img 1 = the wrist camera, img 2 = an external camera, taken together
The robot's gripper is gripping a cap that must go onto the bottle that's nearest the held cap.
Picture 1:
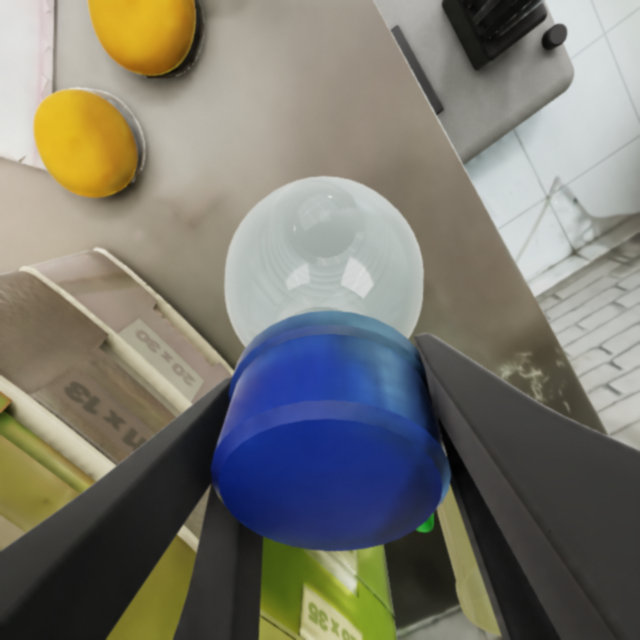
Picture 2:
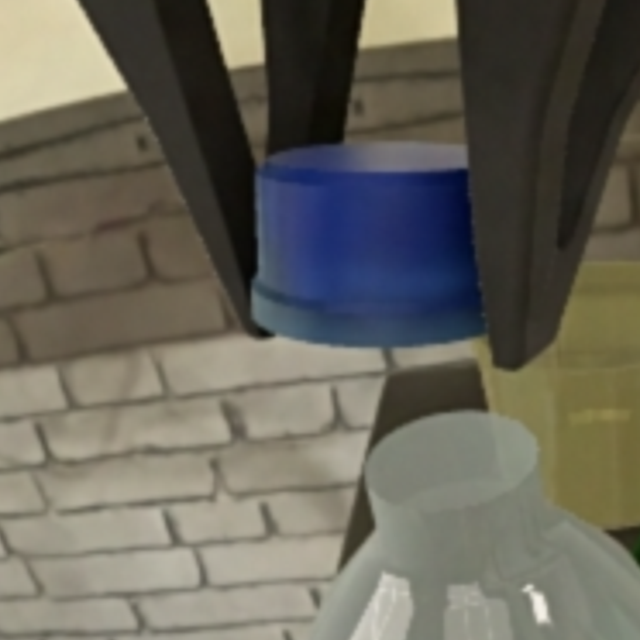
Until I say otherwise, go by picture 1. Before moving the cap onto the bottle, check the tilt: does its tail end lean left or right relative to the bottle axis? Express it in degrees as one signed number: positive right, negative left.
-1
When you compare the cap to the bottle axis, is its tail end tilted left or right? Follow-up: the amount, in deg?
1° left
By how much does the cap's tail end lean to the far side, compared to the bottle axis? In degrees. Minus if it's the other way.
12
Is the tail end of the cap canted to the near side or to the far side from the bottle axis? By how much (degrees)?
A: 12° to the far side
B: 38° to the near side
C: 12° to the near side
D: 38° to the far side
A
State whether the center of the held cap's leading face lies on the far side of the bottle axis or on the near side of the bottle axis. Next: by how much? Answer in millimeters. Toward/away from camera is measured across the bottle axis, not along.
5.1 mm to the near side
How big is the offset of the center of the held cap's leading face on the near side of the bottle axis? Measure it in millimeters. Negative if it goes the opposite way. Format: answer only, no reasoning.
5.1
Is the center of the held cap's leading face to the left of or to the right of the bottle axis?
right
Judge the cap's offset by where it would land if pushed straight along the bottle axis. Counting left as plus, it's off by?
-1.8 mm
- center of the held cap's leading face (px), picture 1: (330, 393)
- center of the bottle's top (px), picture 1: (321, 354)
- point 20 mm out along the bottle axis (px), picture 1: (320, 397)
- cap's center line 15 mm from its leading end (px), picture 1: (329, 464)
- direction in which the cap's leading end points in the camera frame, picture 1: [0.03, -0.54, 0.84]
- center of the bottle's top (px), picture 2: (450, 457)
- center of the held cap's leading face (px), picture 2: (387, 306)
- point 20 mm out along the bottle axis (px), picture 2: (429, 336)
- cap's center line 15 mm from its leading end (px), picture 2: (387, 193)
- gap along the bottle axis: 26.5 mm
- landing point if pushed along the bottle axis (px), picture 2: (418, 471)
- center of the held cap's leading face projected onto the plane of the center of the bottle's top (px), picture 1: (329, 336)
